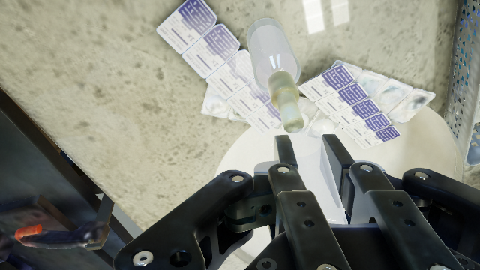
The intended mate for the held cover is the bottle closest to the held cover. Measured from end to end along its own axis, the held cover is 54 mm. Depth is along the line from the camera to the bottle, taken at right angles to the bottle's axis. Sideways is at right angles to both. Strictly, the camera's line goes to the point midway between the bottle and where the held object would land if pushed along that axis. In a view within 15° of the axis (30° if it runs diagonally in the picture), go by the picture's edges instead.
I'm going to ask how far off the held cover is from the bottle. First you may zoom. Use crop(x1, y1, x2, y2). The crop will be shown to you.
crop(240, 100, 360, 220)
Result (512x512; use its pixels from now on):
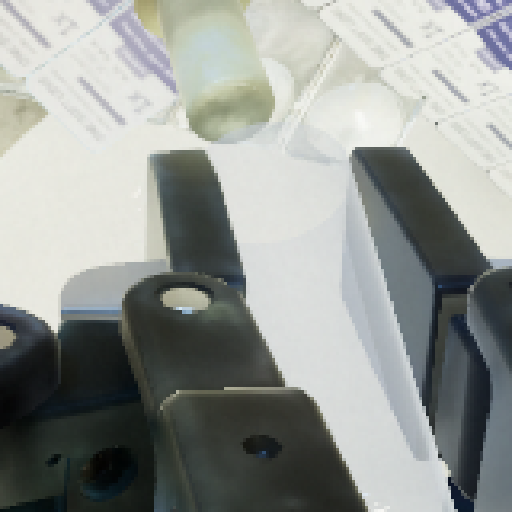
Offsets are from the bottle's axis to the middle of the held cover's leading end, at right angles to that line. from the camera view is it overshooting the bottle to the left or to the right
to the right
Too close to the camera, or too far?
Too far.
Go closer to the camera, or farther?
Closer.
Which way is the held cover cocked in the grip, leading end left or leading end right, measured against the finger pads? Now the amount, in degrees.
1 deg left
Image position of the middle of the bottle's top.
(232, 114)
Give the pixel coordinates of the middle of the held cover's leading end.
(267, 184)
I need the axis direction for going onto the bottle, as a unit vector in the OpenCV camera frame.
[-0.06, -0.64, 0.76]
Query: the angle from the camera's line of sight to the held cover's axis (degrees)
44
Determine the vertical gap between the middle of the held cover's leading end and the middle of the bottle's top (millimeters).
12.9
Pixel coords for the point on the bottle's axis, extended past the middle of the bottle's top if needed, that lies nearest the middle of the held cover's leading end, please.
(252, 177)
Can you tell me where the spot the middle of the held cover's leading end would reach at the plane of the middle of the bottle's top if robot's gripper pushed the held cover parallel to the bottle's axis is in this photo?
(246, 121)
